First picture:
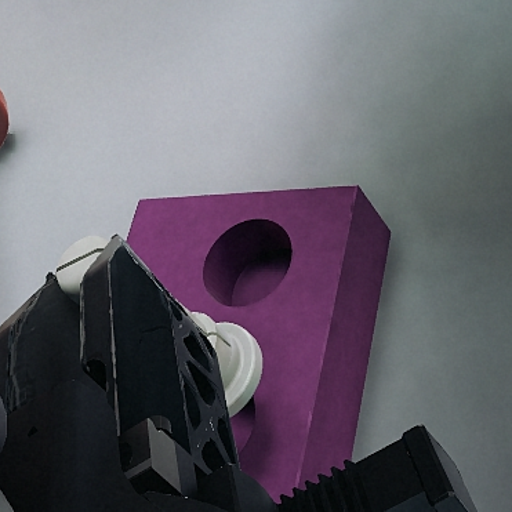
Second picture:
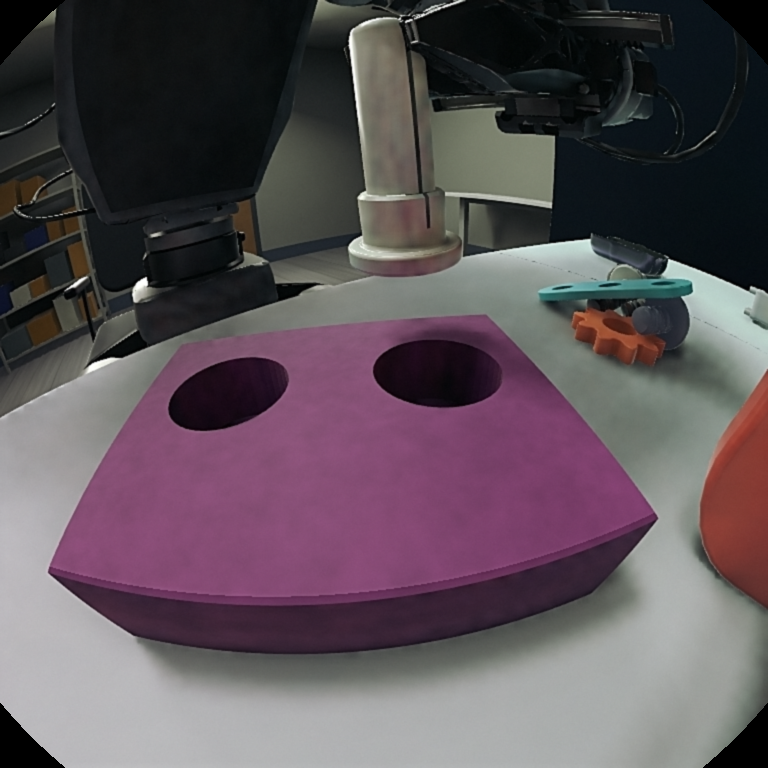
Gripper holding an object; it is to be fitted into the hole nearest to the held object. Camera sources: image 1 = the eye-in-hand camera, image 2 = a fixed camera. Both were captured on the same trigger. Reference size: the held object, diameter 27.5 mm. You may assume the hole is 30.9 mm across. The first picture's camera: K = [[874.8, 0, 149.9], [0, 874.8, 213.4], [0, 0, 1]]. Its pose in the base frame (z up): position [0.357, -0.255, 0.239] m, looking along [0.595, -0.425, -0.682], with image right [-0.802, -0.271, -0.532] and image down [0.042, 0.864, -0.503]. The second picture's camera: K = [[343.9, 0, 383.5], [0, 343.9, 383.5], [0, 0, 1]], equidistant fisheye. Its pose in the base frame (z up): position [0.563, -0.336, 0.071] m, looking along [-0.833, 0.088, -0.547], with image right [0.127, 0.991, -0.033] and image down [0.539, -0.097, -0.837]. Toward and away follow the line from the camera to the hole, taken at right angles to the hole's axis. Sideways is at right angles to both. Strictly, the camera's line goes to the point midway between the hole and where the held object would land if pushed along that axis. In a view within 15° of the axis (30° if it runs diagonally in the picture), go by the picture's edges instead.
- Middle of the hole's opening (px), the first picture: [206, 419]
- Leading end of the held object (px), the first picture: [219, 378]
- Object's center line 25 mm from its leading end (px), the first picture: [164, 332]
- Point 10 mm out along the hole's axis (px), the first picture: [189, 406]
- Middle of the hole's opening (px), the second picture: [438, 368]
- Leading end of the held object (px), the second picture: [406, 260]
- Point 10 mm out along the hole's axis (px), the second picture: [440, 329]
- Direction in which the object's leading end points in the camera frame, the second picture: [0.09, 0.77, 0.63]
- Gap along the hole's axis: 22.3 mm
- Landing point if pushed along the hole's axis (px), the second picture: [406, 340]
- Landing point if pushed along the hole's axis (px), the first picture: [258, 408]
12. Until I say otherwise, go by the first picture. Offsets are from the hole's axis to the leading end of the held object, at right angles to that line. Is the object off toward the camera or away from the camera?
toward the camera
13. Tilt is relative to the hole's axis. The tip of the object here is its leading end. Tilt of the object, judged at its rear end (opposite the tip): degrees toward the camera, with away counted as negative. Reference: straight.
-7°
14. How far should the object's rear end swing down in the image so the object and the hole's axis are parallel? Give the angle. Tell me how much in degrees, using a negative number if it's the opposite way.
+1
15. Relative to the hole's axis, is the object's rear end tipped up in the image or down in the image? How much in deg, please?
1° up
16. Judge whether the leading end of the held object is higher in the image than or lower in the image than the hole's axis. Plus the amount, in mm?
11.0 mm higher
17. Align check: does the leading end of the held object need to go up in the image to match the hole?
No
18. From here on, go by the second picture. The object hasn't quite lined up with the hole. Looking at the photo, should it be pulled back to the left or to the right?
It should be pulled back to the right.
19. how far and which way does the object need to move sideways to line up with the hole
8.2 mm right
